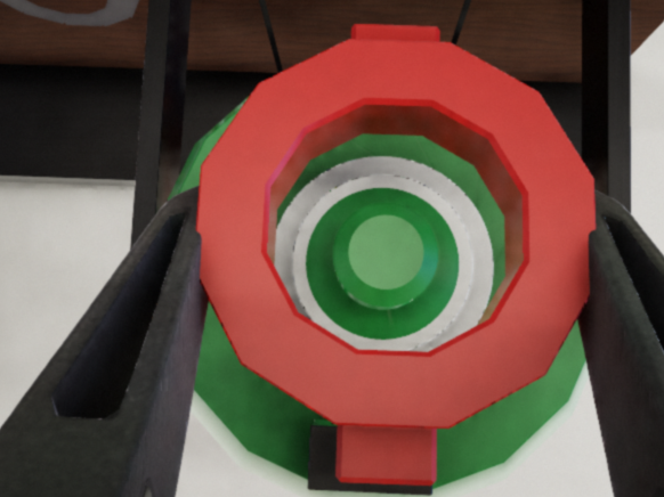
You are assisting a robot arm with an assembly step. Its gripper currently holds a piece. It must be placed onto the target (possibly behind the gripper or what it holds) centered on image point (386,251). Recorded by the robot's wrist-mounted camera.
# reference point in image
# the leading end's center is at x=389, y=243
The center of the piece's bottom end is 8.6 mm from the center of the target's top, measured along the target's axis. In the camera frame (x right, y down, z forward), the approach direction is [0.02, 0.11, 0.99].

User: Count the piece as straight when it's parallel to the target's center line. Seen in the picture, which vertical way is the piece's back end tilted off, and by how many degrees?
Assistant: Up, 5°
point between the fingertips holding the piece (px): x=390, y=212
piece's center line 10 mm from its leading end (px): x=394, y=228
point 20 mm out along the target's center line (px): x=392, y=234
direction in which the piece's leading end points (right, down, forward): [0.00, 0.21, 0.98]
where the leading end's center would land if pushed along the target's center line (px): x=387, y=250
